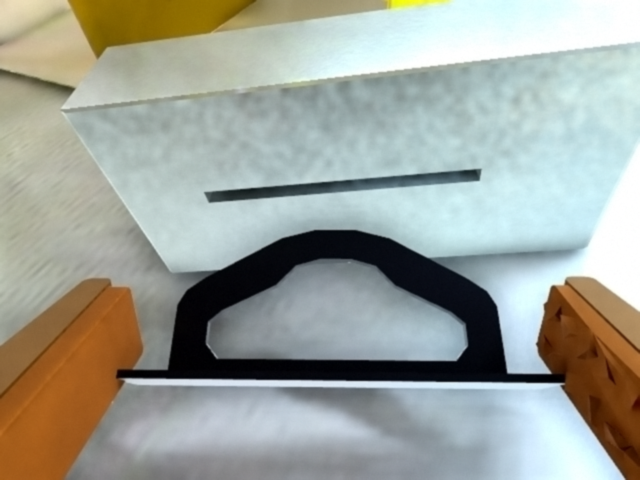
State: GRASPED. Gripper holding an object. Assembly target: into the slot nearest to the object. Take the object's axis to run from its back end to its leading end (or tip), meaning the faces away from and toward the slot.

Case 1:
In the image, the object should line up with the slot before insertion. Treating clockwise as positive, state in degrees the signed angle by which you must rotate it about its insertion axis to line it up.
-7°
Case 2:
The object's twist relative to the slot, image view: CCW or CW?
CW
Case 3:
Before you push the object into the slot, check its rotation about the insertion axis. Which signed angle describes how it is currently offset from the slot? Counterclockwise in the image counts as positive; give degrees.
-7°
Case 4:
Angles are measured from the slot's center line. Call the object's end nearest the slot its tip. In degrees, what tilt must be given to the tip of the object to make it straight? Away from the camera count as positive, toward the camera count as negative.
+17°
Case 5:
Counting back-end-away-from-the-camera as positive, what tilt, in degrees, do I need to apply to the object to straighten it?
-17 degrees
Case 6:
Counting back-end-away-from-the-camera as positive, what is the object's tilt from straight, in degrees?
17 degrees
